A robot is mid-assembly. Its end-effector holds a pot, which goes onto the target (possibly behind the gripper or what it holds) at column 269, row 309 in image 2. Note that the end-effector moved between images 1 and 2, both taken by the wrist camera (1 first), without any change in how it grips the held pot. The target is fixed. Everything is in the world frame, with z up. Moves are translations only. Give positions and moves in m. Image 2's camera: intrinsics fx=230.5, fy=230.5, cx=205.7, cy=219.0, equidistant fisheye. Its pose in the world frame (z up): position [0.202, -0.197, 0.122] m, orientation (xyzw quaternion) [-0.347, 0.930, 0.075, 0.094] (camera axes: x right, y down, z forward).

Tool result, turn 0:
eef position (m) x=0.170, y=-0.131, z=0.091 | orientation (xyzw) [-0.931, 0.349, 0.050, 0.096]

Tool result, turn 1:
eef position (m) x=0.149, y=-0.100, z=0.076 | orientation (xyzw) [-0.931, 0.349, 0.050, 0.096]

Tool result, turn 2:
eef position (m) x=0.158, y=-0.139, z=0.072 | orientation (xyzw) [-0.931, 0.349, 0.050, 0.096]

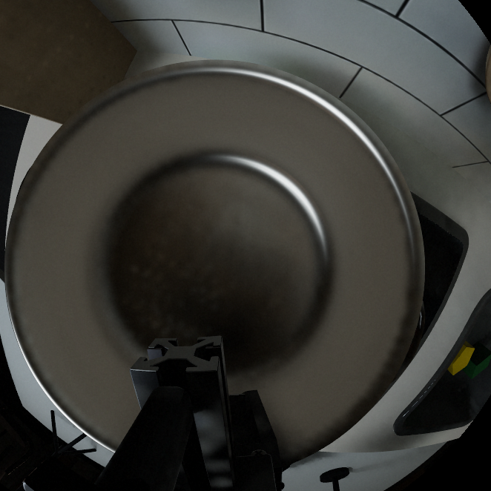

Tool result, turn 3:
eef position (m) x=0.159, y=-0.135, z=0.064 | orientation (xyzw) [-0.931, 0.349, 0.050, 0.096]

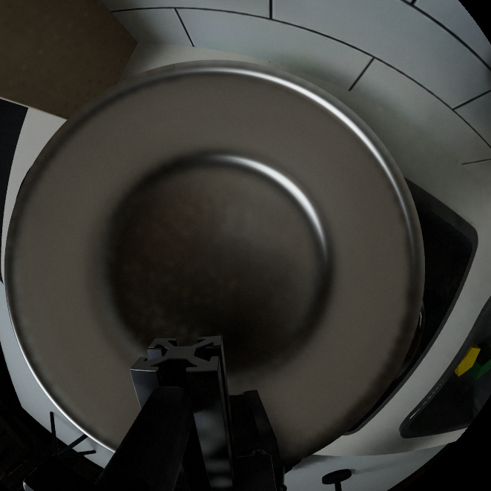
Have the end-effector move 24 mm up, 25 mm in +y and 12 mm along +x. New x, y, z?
x=0.171, y=-0.110, z=0.088
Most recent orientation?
[-0.931, 0.349, 0.050, 0.096]
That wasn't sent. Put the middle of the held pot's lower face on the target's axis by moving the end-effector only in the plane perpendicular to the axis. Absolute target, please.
x=0.118, y=-0.131, z=0.064
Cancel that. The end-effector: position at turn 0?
x=0.170, y=-0.131, z=0.091
